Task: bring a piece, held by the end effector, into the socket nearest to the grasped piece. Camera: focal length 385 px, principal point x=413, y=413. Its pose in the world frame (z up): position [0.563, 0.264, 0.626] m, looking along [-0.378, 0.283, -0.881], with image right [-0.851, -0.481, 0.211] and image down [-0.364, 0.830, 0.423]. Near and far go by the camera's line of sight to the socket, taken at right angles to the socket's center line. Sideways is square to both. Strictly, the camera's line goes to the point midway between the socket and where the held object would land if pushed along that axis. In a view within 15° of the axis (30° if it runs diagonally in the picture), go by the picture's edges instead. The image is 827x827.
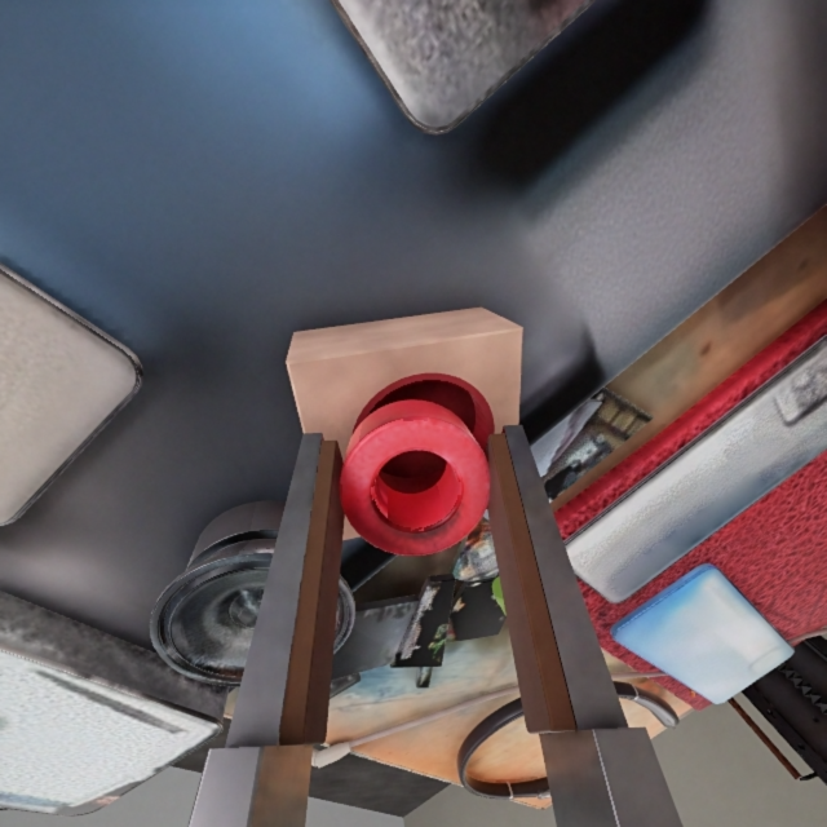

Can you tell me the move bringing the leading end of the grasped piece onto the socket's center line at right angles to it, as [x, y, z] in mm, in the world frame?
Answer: [-4.1, -3.1, 0.0]

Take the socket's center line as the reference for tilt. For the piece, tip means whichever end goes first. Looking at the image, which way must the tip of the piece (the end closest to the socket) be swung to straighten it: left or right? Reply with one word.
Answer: left

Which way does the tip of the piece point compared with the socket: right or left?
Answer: Right

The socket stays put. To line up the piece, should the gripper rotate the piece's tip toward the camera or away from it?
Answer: Rotate the tip 12° toward the camera.

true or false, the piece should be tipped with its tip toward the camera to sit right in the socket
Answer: true

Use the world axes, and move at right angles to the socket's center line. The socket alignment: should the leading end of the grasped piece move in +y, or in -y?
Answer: -y

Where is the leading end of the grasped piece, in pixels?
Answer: x=411, y=461

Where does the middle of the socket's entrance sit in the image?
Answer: x=425, y=442

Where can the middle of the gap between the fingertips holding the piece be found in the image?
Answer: x=413, y=455

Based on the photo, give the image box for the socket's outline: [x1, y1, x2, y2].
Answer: [358, 380, 488, 496]

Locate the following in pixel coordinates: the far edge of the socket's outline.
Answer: x=445, y=490

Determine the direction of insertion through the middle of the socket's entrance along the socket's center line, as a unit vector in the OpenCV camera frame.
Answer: [-0.21, -0.42, 0.88]

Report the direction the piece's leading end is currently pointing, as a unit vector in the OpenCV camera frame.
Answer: [-0.07, -0.27, 0.96]

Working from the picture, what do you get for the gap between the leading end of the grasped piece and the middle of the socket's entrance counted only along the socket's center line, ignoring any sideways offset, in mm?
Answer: 7.0 mm

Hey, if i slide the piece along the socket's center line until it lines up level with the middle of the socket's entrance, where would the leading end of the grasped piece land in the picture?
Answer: x=405, y=446
